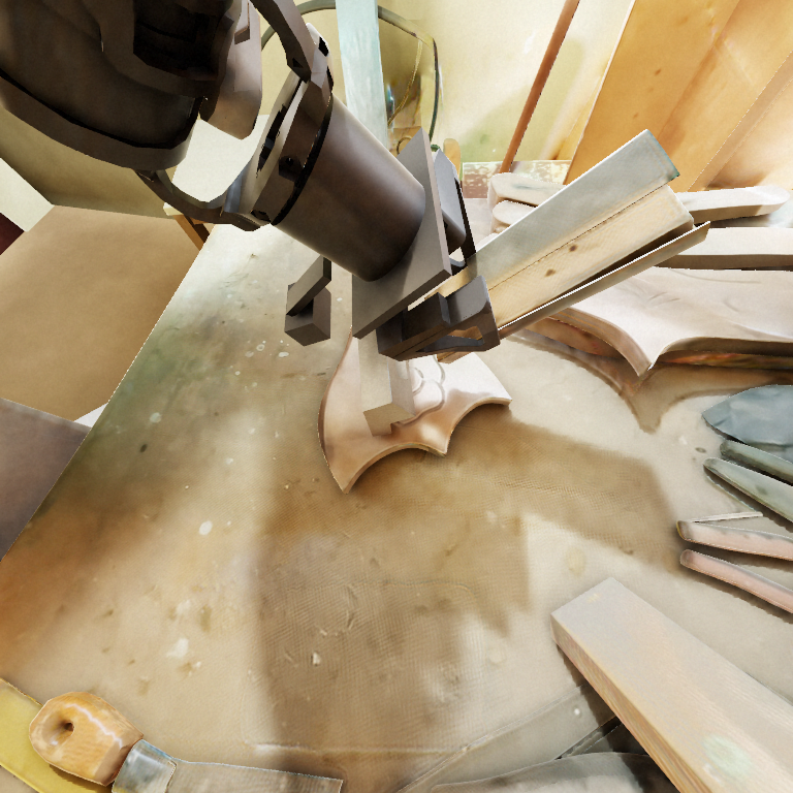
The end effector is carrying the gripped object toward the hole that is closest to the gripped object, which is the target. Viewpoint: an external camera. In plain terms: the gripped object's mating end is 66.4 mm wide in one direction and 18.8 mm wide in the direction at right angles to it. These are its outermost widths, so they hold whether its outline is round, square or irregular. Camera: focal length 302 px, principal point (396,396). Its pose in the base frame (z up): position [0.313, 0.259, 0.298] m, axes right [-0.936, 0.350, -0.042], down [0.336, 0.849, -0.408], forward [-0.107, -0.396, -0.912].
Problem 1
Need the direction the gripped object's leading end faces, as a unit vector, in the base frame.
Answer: [0.72, -0.19, -0.67]
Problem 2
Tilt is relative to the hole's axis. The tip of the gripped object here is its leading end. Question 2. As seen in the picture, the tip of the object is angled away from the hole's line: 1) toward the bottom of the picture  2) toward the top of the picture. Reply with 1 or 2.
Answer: 1
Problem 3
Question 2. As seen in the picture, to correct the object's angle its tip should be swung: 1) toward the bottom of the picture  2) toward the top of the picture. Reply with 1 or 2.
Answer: 2
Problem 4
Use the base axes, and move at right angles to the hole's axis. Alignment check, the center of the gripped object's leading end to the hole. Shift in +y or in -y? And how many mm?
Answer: +y, 0.3 mm
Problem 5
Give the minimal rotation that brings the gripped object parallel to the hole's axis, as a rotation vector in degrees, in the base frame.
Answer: [-4, -15, 0]
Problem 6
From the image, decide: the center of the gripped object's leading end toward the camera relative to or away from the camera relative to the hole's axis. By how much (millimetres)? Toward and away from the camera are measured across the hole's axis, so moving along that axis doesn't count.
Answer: Can't tell exactly from this view: probably between 8.0 mm toward and 3.0 mm away. A closer look or another angle would help.
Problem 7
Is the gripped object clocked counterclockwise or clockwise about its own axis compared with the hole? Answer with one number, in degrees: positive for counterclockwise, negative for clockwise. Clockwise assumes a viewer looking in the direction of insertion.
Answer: +1.2
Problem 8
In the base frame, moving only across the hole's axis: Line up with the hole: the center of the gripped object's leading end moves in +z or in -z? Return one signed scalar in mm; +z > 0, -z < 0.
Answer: 0.0
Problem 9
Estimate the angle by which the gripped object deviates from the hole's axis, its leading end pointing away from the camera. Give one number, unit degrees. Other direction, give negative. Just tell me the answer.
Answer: +12.3
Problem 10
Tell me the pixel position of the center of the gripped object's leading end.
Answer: (436,330)
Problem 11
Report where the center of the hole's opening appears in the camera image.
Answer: (398,345)
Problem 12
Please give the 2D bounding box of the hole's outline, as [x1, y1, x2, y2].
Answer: [389, 314, 407, 379]
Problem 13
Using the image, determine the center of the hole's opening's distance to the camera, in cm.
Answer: 27.2 cm
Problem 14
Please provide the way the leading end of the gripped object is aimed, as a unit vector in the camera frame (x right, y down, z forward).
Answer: [-0.71, 0.35, 0.61]
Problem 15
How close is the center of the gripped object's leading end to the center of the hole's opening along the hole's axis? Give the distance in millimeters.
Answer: 36.3 mm
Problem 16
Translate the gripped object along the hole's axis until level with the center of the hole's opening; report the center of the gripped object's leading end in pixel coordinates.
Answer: (398,345)
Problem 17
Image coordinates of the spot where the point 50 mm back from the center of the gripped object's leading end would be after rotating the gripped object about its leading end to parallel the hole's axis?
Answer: (495,306)
